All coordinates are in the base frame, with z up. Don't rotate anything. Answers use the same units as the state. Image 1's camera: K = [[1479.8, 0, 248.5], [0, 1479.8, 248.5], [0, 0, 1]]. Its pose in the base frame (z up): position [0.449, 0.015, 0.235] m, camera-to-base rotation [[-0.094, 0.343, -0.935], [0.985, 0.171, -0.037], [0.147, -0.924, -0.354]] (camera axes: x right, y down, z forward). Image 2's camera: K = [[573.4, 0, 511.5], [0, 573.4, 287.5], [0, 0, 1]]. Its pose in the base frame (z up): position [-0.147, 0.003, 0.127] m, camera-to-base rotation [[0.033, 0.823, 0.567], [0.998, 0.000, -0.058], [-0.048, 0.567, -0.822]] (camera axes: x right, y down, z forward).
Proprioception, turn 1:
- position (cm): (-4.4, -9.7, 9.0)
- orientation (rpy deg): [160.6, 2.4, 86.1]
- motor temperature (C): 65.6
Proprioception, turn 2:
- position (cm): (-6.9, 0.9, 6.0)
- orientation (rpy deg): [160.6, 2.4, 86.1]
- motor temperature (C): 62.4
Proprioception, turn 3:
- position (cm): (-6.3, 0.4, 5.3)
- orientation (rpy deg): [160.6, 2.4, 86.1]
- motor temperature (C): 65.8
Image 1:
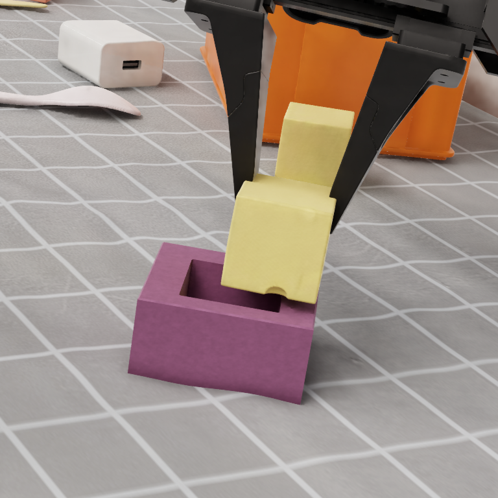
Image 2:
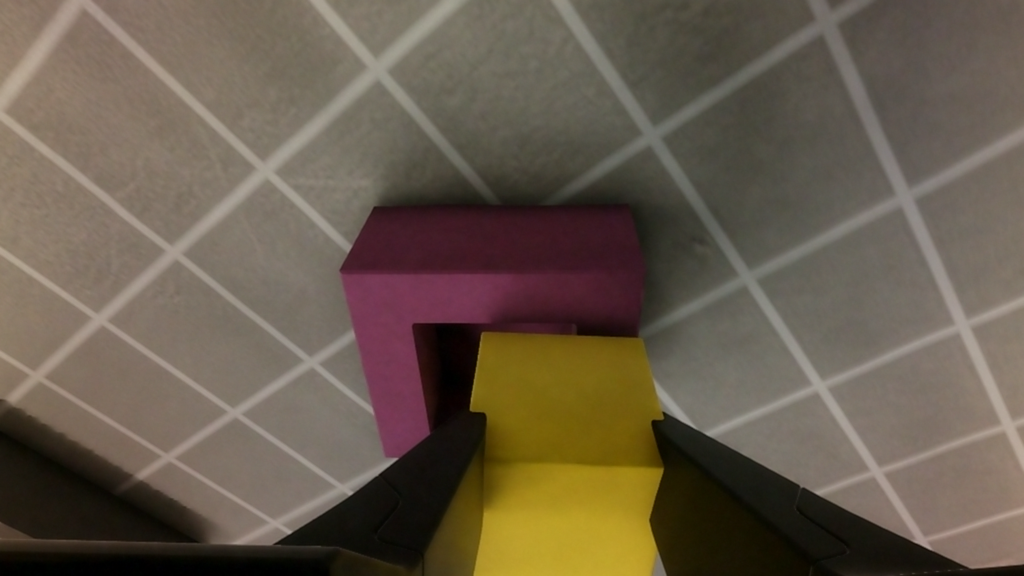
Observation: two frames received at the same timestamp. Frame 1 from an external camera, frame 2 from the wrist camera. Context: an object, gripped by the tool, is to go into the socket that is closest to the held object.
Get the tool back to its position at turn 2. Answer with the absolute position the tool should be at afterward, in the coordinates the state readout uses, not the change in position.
(-6.9, 0.9, 6.0)

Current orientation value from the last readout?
[160.6, 2.4, 86.1]

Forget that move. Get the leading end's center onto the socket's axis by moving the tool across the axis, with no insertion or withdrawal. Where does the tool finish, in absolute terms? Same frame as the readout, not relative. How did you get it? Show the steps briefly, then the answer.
Now at (-6.3, 0.4, 5.3)
Move by (0.1, -1.4, 0.0)
x: -6.3 + 0.1 = -6.2
y: 0.4 - 1.4 = -1.0
z: 5.3 + 0.0 = 5.3
So: (-6.2, -1.0, 5.3)
